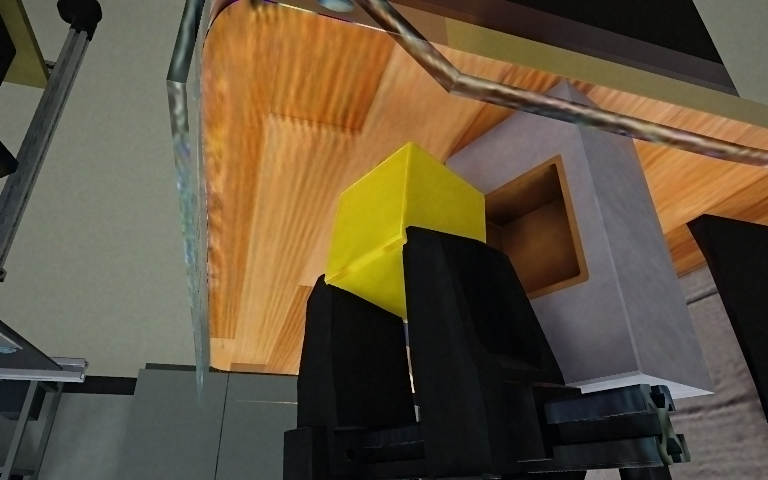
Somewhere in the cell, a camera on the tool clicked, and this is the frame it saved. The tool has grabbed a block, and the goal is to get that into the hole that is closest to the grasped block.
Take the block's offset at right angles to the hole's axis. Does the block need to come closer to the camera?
Yes.
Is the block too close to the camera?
No.
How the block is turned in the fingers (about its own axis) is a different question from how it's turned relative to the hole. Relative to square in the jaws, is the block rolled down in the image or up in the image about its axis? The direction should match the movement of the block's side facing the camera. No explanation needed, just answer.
Up
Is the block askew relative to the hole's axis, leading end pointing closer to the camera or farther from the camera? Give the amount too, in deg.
Closer, 5°
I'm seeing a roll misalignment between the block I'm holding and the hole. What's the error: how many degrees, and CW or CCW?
2° CCW
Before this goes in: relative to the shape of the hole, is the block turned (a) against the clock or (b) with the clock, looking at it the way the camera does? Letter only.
a
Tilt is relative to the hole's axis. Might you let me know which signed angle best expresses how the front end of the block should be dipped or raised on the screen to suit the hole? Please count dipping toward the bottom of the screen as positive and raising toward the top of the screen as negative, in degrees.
-8°
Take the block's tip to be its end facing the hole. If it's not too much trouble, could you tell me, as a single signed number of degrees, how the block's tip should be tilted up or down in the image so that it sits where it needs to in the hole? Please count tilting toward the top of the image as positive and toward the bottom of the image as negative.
+8°
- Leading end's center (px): [445, 259]
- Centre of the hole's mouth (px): [515, 238]
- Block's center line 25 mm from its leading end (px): [374, 218]
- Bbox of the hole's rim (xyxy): [466, 161, 580, 311]
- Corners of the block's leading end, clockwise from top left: [411, 236], [485, 194], [489, 290], [405, 324]
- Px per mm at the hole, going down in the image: 3.6
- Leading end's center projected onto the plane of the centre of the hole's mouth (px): [482, 273]
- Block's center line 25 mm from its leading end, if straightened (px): [372, 233]
